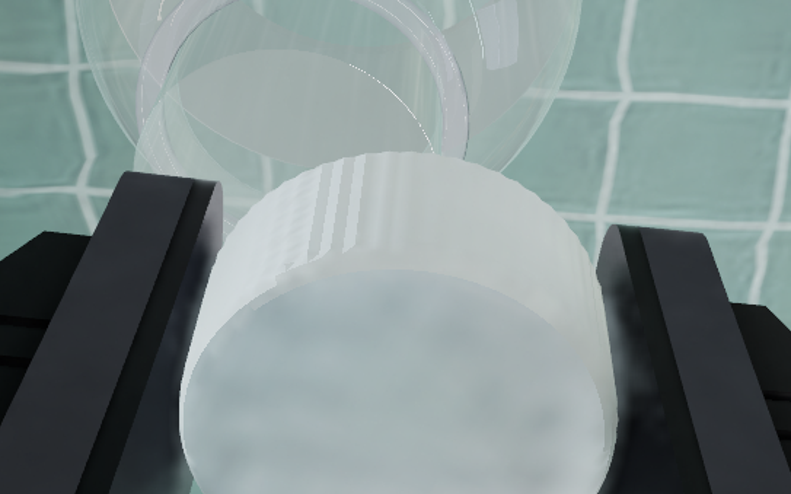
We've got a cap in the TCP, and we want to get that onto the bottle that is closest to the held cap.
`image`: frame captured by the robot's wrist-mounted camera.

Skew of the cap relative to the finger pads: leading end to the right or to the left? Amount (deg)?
1° right
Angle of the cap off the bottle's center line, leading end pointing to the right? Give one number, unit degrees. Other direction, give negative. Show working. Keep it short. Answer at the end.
Leading end at (405, 326)
10 mm back along its center line: (400, 408)
If it were straight, that would be at (401, 409)
The difference has a component of 1.2 px to the left
At about 14.28 px/mm, that's 1.2 / 14.28 = 0.1 mm
Its rear end leans asin(0.1 / 10) = 1° that way, so its leading end points to the right
Answer: 1
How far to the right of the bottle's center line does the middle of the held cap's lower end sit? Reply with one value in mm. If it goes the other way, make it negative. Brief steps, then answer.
Leading end at (405, 326), bottle at (288, 192)
Gap along the axis ≈ 14.3 mm
Pushed straight on, it lands at (409, 231)
Its miss has a component of 125.6 px to the right
Scale that way ≈ 11.74 px/mm
Offset = 125.6 / 11.74 = 10.7 mm
Answer: 10.7
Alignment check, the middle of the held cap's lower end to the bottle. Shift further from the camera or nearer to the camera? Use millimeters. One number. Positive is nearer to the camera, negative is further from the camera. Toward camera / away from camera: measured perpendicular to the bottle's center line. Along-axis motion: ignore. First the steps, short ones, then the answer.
Leading end at (405, 326), bottle at (288, 192)
Gap along the axis ≈ 14.3 mm
Pushed straight on, it lands at (409, 231)
Its miss has a component of 21.5 px further from the camera
Scale that way ≈ 10.1 px/mm
Offset = 21.5 / 10.1 = 2.1 mm
Answer: 2.1
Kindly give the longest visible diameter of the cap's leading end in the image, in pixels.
398
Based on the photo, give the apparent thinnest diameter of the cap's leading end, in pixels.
326
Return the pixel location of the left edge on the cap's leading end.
(205, 300)
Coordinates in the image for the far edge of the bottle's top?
(275, 318)
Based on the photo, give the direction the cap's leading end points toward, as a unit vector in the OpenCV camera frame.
[0.00, -0.53, 0.85]
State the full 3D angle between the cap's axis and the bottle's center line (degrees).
1
